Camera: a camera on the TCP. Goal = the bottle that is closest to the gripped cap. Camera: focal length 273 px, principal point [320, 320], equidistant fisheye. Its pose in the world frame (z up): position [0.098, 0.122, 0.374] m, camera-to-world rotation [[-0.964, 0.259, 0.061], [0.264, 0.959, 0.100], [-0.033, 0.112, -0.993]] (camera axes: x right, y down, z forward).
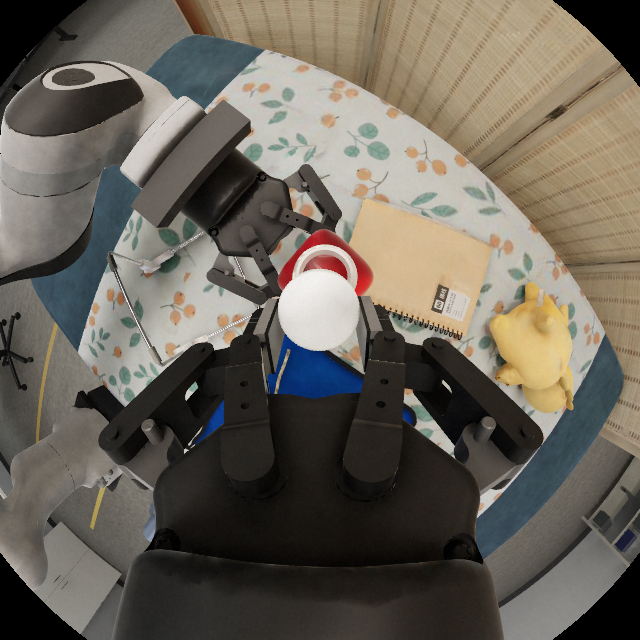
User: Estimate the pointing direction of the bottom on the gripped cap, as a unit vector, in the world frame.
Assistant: [-0.02, -0.11, -0.99]
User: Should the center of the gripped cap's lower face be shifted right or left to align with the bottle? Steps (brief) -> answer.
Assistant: Bottom at [319, 306], bottle at [324, 275]
Gap along the axis ≈ 6.1 mm
Pushed straight on, it lands at [319, 305]
Its miss has a component of 4.9 px left
Scale that way ≈ 1.78 px/mm
Offset = 4.9 / 1.78 = 2.8 mm
Answer: right
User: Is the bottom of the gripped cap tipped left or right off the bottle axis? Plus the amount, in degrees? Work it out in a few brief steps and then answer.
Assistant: Bottom at [319, 306]
10 mm back along its center line: [319, 309]
If it were straight, that would be at [318, 307]
The difference has a component of 0.2 px right
At about 1.98 px/mm, that's 0.2 / 1.98 = 0.1 mm
Its back end leans asin(0.1 / 10) = 1° that way, so its bottom points left
Answer: left, 1°
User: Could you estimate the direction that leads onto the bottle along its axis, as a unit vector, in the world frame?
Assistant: [0.00, 0.00, -1.00]
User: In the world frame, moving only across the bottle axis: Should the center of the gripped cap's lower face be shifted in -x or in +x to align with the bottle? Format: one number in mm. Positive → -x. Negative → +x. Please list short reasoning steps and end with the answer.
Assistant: Move right ≈ 2.8 mm, along [-0.96, 0.26, 0.00]
Move down in the image ≈ -17.1 mm, along [0.26, 0.96, 0.00]
x: 2.8 × -0.96 + -17.1 × 0.26 = -7.1 mm
Answer: +7.1
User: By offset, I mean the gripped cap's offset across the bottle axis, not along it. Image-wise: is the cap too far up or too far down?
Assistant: Too far down
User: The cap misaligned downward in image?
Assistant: Yes
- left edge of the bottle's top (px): [295, 275]
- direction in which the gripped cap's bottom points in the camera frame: [0.02, -0.22, 0.98]
